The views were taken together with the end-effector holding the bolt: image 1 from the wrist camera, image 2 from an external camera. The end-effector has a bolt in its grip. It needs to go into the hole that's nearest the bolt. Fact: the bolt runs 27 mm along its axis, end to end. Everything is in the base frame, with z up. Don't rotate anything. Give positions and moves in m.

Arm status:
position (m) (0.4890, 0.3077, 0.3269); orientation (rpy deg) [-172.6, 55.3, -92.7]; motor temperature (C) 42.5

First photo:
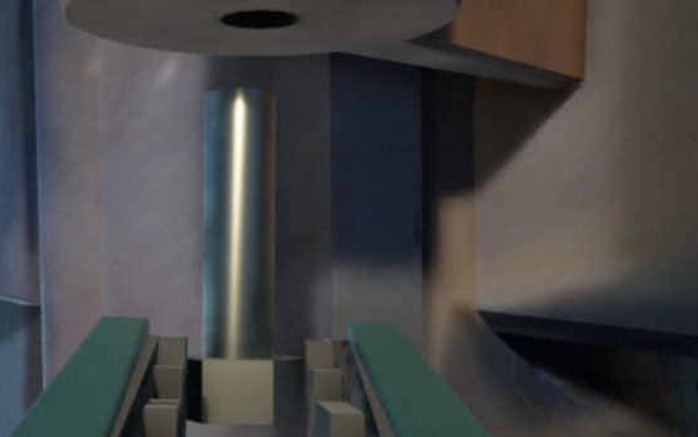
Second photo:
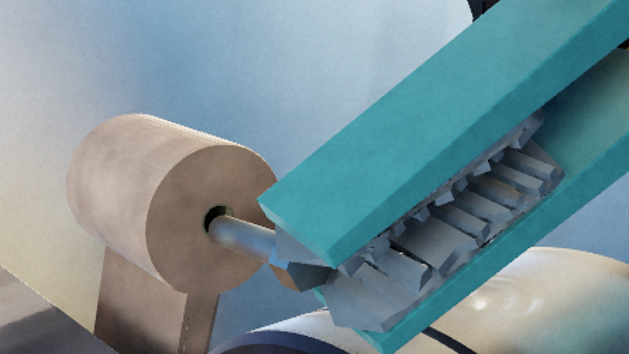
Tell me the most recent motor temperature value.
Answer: 42.5 C
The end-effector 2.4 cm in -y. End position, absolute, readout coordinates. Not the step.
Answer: (0.4890, 0.2837, 0.3269)
